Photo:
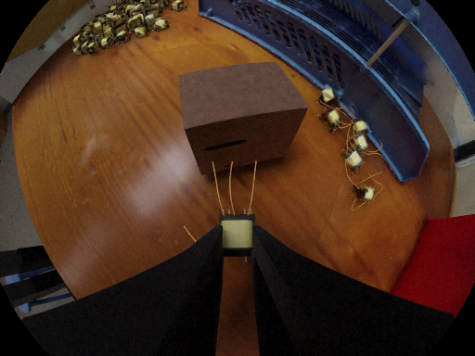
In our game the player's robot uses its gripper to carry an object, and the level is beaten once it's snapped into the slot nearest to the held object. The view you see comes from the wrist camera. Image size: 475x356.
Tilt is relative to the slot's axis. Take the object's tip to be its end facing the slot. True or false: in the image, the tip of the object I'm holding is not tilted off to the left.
True
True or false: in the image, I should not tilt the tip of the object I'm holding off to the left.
False
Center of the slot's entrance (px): (225, 145)
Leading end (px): (234, 161)
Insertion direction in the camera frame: [-0.26, -0.89, 0.38]
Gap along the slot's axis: 11 mm
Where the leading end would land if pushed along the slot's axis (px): (229, 144)
